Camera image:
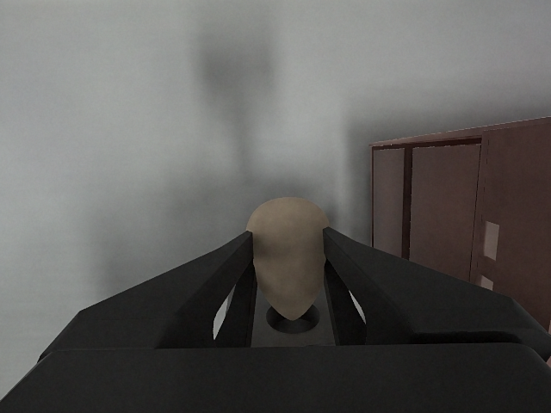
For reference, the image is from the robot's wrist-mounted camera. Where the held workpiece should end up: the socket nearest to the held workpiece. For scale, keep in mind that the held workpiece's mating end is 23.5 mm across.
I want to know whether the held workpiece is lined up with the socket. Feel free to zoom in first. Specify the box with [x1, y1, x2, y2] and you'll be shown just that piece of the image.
[200, 160, 430, 390]
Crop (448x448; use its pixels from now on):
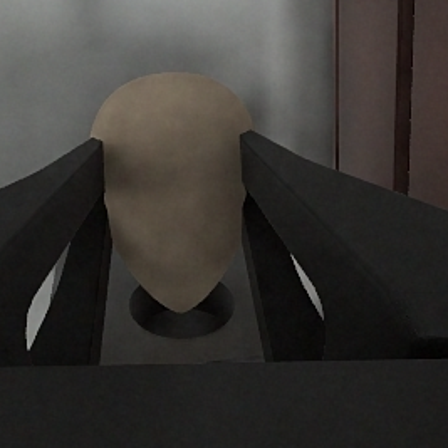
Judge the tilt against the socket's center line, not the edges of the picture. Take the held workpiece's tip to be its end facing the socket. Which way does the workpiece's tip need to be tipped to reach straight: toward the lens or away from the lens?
Away from the lens, by 11°.
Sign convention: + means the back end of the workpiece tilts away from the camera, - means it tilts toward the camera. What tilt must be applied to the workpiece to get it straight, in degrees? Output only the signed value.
-11
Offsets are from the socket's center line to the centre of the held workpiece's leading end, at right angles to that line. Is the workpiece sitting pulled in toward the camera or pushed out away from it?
Pulled in toward the camera, 5.6 mm.
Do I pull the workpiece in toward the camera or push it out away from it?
Push it out away from the camera, 5.6 mm.
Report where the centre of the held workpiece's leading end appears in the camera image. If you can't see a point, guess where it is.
(180, 312)
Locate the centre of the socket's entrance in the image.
(181, 301)
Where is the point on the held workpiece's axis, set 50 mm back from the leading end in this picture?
(170, 102)
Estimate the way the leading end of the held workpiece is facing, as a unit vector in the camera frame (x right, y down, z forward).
[0.05, 1.00, 0.02]
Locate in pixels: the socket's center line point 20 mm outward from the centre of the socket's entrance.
(178, 227)
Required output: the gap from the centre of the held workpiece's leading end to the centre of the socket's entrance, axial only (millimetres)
1.1 mm
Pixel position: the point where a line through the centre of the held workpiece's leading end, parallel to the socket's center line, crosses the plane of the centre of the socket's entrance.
(181, 316)
